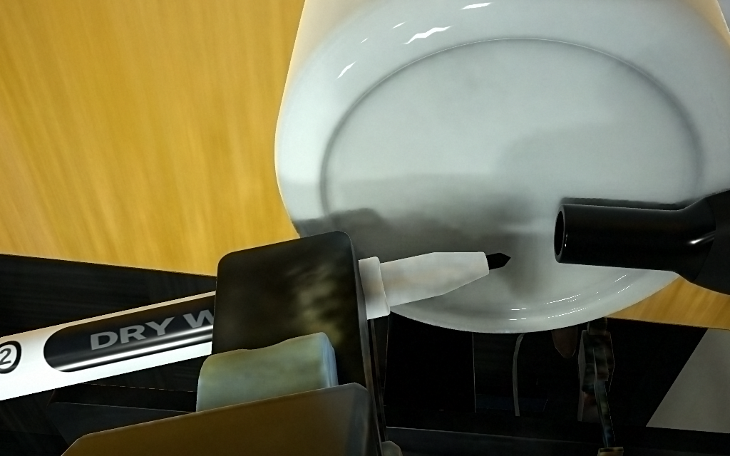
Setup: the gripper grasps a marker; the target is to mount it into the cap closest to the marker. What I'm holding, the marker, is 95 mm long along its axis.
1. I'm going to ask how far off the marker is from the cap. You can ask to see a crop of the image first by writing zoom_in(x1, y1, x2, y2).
zoom_in(290, 140, 590, 440)
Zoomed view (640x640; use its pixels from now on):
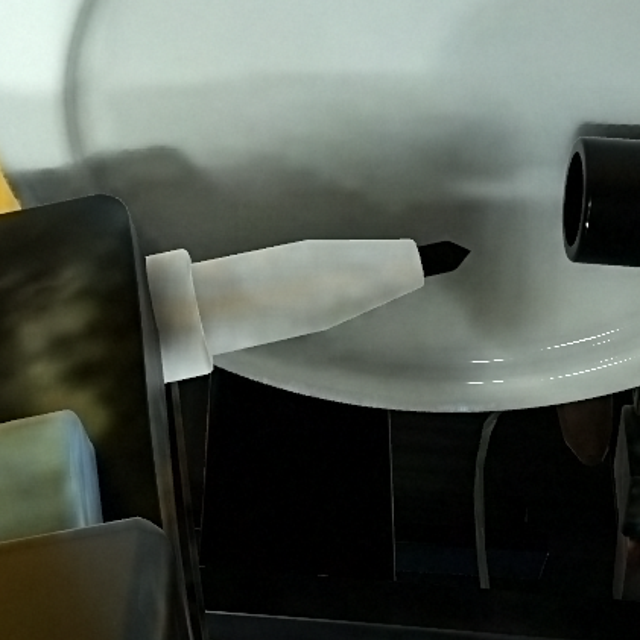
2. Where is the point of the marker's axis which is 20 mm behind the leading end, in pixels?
(213, 307)
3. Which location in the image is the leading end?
(470, 251)
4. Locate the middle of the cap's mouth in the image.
(573, 199)
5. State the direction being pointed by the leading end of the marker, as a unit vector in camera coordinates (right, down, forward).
[0.97, -0.22, -0.06]
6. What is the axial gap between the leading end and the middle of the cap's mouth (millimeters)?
8.0 mm
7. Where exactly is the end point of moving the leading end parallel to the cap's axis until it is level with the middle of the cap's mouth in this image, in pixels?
(578, 258)
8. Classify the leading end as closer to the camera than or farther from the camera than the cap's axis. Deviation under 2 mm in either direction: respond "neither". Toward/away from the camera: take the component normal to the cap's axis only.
Closer
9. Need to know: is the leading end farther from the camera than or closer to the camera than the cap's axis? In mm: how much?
Closer, 3.4 mm
